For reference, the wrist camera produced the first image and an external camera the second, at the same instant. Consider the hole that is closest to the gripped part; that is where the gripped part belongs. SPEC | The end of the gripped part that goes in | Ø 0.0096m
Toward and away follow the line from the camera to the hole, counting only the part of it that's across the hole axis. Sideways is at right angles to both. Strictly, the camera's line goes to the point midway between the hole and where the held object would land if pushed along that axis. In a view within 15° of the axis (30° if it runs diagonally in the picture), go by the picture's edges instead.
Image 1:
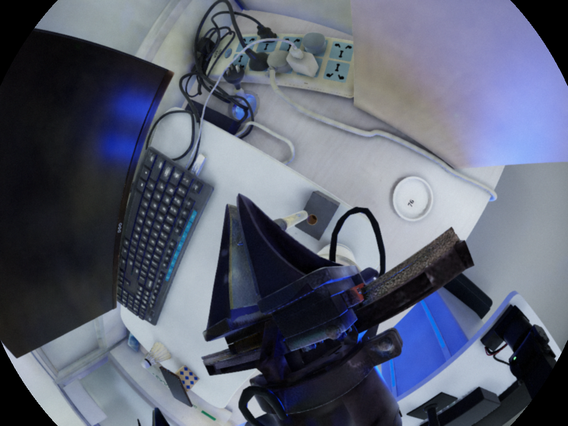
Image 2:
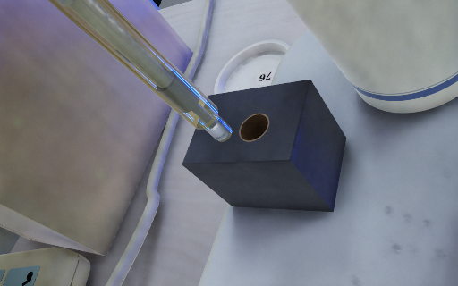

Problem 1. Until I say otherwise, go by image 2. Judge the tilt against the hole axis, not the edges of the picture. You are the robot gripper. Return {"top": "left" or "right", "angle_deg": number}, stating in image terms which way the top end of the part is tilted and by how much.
{"top": "left", "angle_deg": 2}
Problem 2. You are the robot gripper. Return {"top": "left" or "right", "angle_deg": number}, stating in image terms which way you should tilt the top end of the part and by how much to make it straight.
{"top": "right", "angle_deg": 2}
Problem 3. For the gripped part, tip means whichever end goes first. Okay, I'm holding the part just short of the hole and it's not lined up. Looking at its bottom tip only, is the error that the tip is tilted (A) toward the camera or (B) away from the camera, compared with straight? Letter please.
B
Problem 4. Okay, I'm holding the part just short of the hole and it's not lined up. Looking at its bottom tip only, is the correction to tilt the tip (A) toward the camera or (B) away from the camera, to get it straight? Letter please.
A
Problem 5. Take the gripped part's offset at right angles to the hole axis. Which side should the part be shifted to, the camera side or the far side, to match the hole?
The far side, 2 mm.
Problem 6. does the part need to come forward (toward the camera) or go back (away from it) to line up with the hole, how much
back, 2 mm
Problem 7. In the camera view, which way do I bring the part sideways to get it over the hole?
To the right
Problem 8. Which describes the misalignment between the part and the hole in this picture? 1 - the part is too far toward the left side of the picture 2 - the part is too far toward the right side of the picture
1
